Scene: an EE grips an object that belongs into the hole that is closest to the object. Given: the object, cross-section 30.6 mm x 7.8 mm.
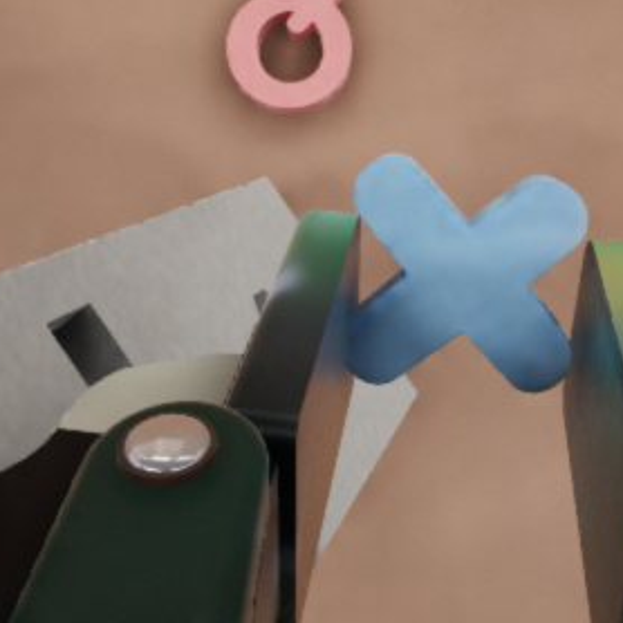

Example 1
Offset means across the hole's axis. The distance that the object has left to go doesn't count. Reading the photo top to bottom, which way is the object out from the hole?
Toward the bottom
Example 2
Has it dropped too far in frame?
Yes
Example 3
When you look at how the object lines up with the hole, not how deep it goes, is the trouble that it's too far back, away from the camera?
No
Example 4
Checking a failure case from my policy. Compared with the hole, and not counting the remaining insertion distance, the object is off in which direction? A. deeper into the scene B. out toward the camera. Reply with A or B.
B
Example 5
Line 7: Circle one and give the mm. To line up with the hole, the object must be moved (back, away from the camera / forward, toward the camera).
Back, away from the camera, 6.0 mm
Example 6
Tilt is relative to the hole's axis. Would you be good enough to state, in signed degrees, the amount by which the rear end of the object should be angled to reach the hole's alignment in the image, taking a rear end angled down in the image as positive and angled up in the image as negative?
+7°
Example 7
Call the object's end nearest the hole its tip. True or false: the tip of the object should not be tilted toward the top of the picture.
False
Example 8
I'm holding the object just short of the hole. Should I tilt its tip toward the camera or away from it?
Away from the camera.
